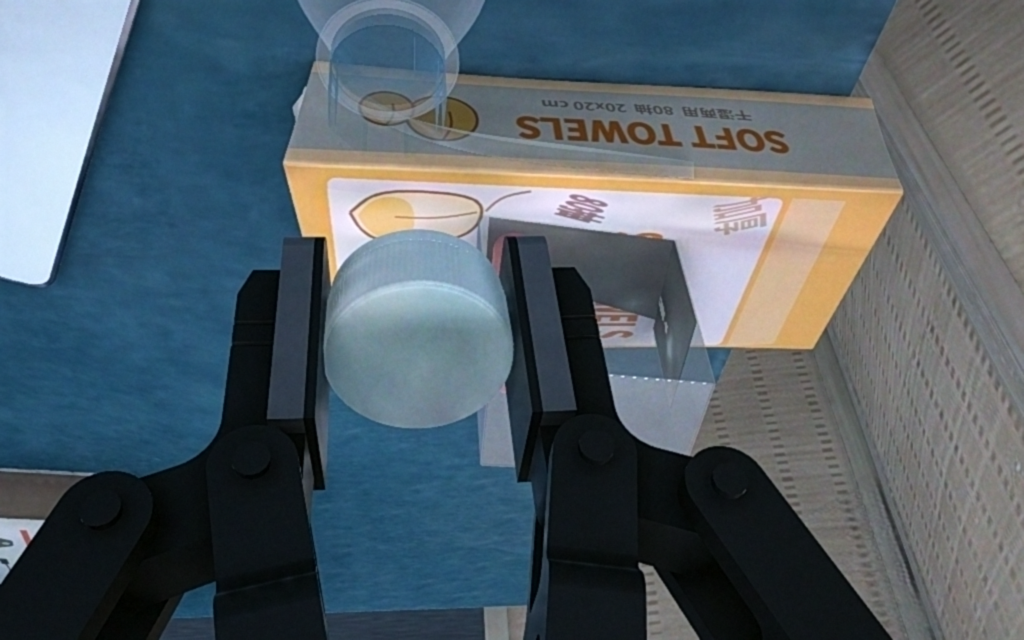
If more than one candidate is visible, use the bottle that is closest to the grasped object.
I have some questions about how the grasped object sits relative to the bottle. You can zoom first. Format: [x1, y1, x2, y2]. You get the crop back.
[160, 30, 680, 550]
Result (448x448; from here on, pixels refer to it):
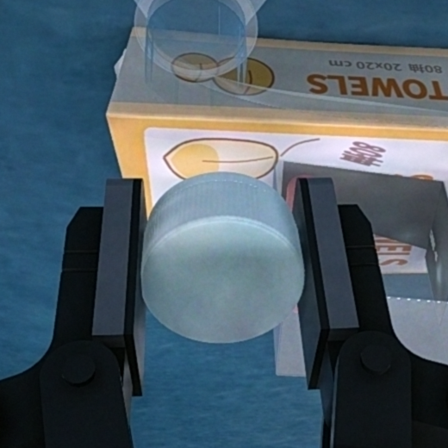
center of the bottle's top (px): [195, 71]
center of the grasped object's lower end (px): [221, 234]
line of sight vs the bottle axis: 38 degrees
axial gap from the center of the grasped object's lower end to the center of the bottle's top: 4.89 cm
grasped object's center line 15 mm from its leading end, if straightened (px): [222, 294]
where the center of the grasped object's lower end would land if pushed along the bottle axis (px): [219, 81]
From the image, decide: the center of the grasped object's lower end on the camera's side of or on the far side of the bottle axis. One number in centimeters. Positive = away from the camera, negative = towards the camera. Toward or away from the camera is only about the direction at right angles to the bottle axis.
0.29
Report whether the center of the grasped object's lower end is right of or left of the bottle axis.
right
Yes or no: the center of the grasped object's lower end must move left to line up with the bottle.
yes
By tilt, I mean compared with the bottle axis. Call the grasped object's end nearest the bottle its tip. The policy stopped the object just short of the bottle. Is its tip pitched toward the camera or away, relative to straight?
Its tip is pitched away from the camera.
